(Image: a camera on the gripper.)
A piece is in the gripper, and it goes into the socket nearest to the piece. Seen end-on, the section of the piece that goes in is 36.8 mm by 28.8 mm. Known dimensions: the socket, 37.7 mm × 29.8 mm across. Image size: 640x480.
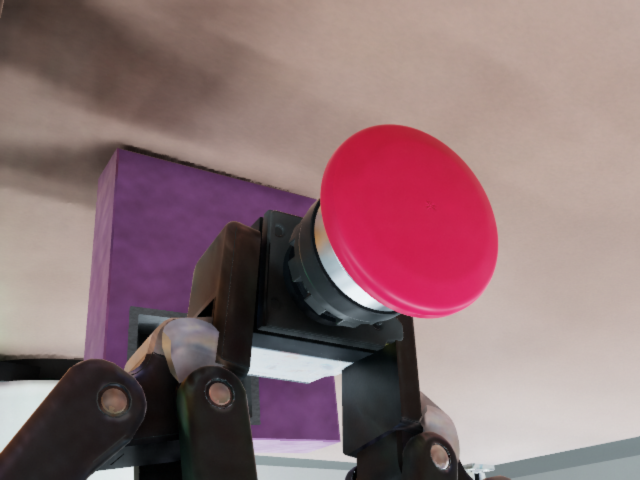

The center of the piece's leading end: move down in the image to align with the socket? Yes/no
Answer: yes
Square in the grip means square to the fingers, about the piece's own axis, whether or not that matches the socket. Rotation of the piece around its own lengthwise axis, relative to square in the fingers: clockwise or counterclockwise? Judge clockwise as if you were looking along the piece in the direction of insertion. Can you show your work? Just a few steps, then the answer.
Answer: Across its leading end, its midline runs from (253,377) to (259,279)
Square in the fingers, that would run from (247,376) to (265,281)
So it's rolled about 8° counterclockwise
=> counterclockwise
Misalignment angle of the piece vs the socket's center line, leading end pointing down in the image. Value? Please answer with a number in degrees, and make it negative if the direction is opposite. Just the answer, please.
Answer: -4
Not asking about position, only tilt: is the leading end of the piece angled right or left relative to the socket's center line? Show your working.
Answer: Leading end at (256,326)
50 mm back along its center line: (347,263)
If it were straight, that would be at (362,255)
The difference has a component of 14.9 px left
At about 3.83 px/mm, that's 14.9 / 3.83 = 3.9 mm
Its rear end leans asin(3.9 / 50) = 4° that way, so its leading end points right
=> right
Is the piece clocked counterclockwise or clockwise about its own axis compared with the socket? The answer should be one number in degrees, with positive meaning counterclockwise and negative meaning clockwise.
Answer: -5
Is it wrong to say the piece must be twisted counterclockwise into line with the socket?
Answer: No
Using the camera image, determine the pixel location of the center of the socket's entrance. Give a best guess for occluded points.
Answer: (196,366)
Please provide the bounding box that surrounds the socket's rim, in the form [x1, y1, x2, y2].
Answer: [134, 313, 252, 417]
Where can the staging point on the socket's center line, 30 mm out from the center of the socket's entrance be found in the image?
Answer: (240,336)
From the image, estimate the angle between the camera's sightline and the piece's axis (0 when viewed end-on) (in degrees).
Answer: 29
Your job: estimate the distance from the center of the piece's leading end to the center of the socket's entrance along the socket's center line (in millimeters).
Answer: 30.6
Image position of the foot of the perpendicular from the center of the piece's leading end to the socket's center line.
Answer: (241,335)
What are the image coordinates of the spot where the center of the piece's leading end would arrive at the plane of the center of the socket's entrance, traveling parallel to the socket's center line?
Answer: (210,357)
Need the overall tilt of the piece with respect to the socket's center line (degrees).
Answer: 6
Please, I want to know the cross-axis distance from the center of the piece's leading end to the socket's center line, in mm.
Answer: 5.9
